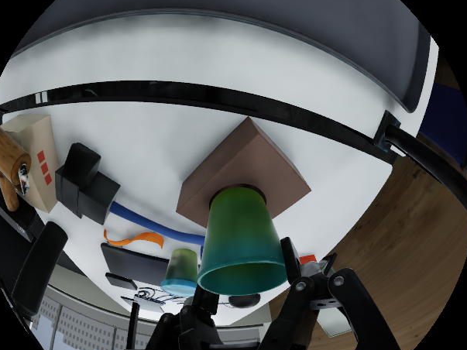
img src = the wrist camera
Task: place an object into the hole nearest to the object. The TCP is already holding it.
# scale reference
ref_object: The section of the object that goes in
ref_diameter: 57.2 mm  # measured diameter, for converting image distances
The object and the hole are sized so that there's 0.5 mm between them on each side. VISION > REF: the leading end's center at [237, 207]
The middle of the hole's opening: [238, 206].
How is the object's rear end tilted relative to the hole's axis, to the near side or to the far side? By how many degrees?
near side, 1 degree
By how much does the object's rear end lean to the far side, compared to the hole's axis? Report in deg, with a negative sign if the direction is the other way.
-1
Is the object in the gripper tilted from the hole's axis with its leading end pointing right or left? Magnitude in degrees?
right, 1 degree
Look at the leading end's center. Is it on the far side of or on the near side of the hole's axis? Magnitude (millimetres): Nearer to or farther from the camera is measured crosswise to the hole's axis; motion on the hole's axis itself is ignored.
near side, 3 mm
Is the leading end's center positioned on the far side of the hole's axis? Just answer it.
no
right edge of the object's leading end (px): [263, 203]
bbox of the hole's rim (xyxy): [209, 183, 266, 225]
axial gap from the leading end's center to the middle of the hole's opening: 3 mm
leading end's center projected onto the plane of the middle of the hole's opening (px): [237, 204]
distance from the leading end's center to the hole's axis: 3 mm
